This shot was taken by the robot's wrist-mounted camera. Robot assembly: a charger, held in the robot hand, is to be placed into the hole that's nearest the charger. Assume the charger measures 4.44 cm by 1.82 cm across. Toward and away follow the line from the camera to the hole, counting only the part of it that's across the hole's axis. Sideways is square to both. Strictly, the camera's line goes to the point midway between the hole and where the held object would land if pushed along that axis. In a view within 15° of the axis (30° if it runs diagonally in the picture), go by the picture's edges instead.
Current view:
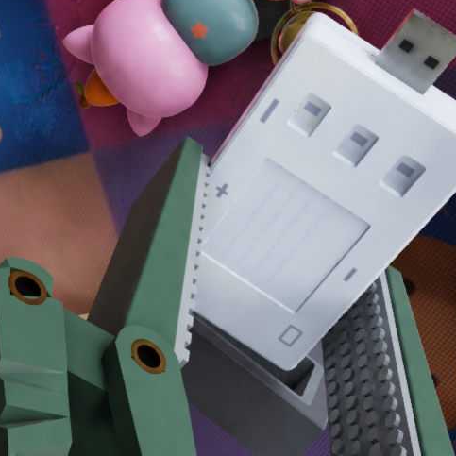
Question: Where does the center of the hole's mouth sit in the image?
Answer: [243, 329]
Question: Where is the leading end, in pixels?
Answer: [220, 304]
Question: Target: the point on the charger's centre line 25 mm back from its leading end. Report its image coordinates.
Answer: [274, 236]
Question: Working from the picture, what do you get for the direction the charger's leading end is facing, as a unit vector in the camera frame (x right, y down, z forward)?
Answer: [-0.47, 0.72, 0.51]
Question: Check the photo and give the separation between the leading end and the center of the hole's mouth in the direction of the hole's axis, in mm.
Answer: 16
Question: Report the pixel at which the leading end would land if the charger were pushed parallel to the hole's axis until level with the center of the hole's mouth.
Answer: [189, 346]
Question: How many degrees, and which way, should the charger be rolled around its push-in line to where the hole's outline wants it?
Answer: 9° clockwise.
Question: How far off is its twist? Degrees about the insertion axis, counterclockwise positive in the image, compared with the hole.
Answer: +9
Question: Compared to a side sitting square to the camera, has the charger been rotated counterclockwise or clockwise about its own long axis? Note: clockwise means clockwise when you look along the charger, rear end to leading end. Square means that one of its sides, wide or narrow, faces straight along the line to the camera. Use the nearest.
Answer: counterclockwise
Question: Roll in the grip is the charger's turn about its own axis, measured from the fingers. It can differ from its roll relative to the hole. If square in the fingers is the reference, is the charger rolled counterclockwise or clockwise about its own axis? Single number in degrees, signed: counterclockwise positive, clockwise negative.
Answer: -11
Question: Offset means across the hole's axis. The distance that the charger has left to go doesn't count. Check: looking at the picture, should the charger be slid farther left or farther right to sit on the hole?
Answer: Farther right
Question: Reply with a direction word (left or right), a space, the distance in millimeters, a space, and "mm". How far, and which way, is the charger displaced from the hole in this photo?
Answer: left 9 mm
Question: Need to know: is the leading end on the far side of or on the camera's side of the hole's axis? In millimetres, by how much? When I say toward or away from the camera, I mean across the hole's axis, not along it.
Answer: 24 mm to the camera's side
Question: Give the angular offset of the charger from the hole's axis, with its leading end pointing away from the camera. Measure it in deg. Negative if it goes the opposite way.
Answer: 5
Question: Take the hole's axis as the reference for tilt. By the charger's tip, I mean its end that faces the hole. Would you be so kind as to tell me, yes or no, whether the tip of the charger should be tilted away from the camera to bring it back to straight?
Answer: No
